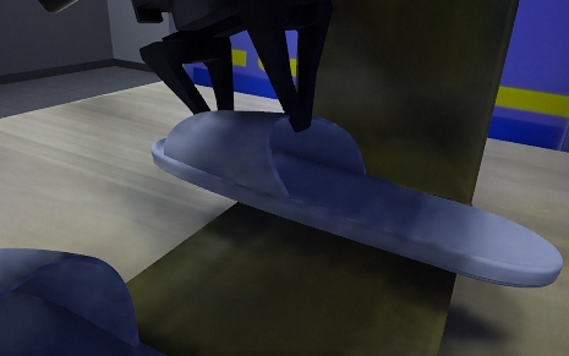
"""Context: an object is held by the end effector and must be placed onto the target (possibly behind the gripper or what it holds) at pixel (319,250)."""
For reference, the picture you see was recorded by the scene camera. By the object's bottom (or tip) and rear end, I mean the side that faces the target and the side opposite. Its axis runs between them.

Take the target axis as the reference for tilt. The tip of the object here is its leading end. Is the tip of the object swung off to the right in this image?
No.
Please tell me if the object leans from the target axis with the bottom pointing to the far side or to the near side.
near side
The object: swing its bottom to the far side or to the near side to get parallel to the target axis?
far side
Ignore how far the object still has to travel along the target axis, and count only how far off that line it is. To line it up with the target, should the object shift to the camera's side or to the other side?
the camera's side
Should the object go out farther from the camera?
No
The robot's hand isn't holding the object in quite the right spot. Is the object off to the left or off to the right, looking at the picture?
It's off to the right.
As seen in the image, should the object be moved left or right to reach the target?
Left
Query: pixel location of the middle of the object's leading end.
[326, 200]
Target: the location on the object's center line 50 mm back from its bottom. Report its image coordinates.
[340, 123]
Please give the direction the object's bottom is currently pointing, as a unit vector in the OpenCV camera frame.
[-0.16, 0.96, 0.23]
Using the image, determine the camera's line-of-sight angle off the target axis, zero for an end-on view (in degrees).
56 degrees
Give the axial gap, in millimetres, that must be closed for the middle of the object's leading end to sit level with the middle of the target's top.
18.7 mm
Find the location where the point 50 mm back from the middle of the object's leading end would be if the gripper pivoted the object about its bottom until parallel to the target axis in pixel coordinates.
[332, 125]
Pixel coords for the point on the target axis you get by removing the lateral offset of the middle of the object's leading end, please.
[322, 223]
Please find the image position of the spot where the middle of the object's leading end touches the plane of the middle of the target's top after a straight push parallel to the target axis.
[323, 225]
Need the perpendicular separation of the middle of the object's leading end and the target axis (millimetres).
28.8 mm
